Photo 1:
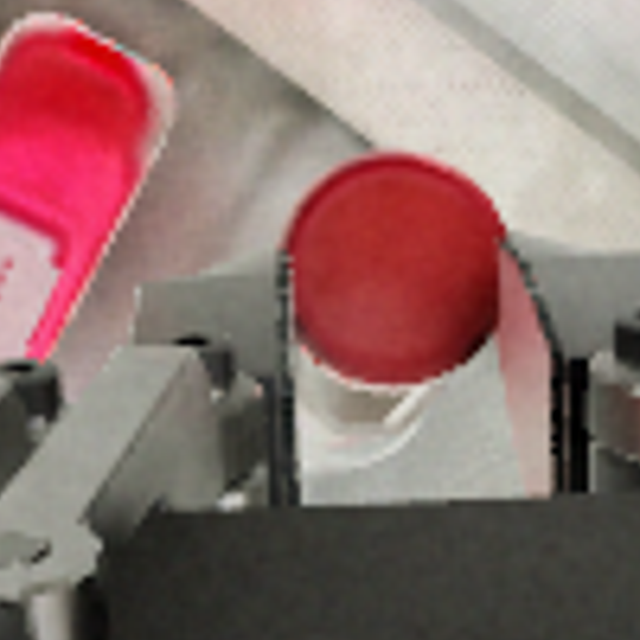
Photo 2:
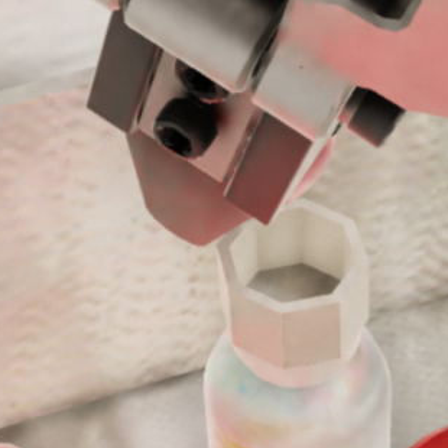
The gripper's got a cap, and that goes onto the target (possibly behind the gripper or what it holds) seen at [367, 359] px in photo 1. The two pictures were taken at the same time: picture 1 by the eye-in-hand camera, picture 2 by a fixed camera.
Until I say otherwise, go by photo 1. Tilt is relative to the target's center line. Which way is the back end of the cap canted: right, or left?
It's canted left.
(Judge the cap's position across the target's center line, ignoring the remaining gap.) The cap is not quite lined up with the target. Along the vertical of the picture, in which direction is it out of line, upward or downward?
Upward
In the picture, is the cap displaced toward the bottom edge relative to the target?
No
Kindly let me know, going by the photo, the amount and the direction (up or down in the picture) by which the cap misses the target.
Up, 7.4 mm
